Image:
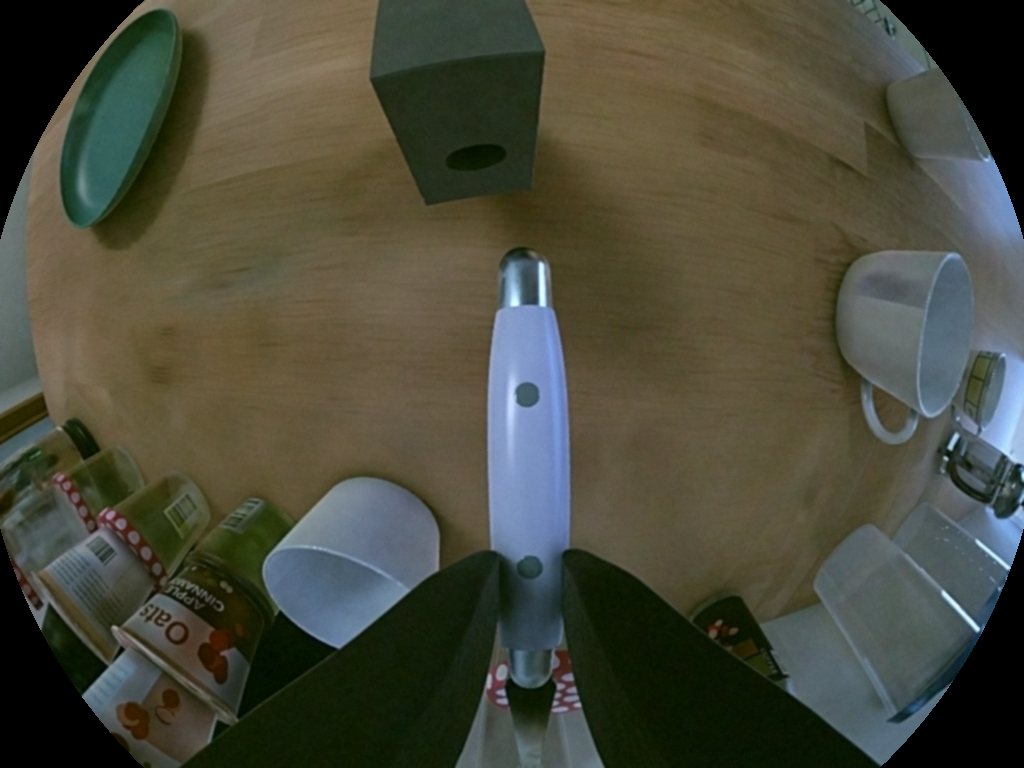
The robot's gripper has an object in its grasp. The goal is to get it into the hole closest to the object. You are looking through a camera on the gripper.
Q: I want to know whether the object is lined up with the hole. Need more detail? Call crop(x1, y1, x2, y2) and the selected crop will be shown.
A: crop(190, 0, 730, 540)
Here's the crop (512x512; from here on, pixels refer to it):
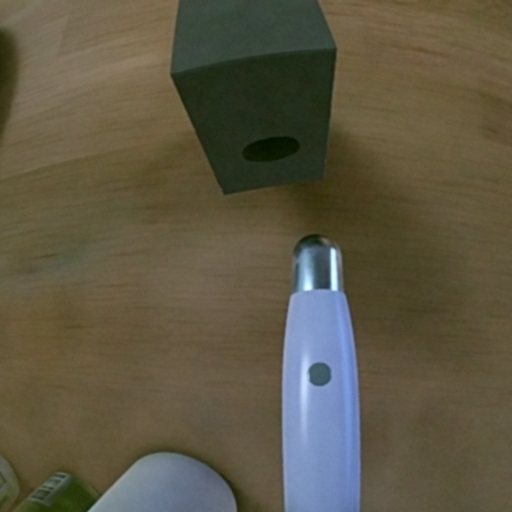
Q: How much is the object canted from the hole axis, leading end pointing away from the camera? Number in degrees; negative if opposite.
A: 11
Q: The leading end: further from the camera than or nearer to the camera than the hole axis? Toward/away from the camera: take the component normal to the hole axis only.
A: Nearer
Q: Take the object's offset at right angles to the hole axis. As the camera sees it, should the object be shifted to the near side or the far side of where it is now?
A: the far side
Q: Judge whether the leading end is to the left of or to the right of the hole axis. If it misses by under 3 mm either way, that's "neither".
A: Right
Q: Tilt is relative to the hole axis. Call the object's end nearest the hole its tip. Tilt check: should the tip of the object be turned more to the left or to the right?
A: left
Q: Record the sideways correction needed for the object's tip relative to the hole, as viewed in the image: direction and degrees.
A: Left, 7°
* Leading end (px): (316, 236)
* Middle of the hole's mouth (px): (271, 149)
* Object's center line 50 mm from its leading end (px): (321, 433)
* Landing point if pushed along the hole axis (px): (297, 136)
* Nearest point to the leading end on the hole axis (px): (286, 247)
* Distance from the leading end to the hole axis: 10 mm
